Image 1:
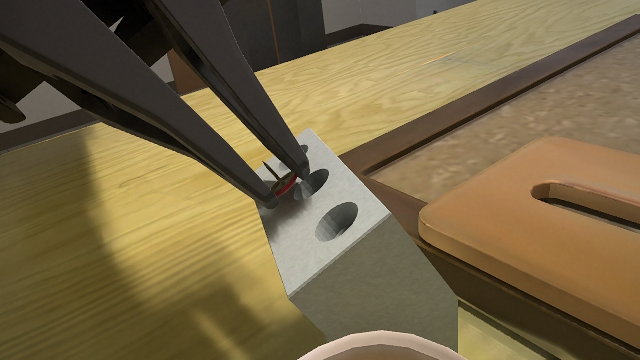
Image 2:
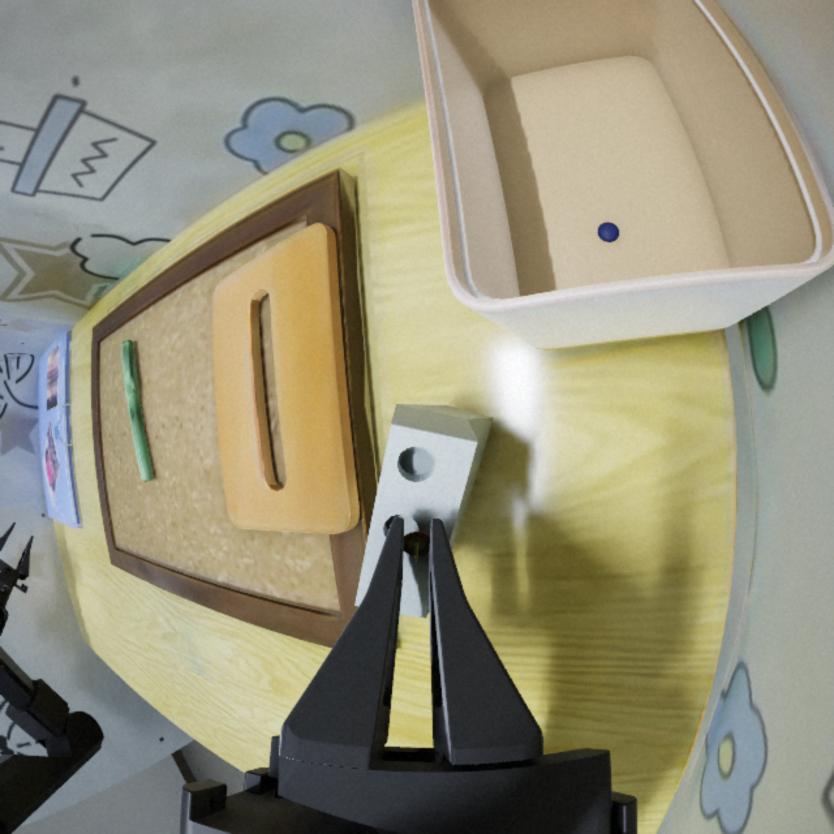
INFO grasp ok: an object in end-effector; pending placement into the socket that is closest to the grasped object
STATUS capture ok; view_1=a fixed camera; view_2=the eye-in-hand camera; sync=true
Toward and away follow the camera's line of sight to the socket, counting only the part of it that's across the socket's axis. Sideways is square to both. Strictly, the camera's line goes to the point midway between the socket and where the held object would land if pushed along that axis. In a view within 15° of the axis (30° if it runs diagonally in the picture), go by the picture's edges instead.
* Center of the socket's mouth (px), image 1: [311, 184]
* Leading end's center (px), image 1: [287, 188]
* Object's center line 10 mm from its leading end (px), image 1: [264, 163]
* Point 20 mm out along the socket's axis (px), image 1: [266, 132]
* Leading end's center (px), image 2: [416, 539]
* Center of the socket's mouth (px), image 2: [400, 530]
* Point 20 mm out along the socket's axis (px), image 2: [398, 561]
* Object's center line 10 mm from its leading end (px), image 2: [416, 559]
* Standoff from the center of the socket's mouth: 3.1 mm
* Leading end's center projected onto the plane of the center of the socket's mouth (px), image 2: [416, 535]
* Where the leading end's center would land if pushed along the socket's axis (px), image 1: [294, 196]
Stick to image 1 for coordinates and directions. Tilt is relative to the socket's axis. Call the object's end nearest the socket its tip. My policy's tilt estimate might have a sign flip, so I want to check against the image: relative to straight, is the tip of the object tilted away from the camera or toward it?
The tip is tilted toward the camera.
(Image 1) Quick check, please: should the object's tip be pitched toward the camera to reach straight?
No
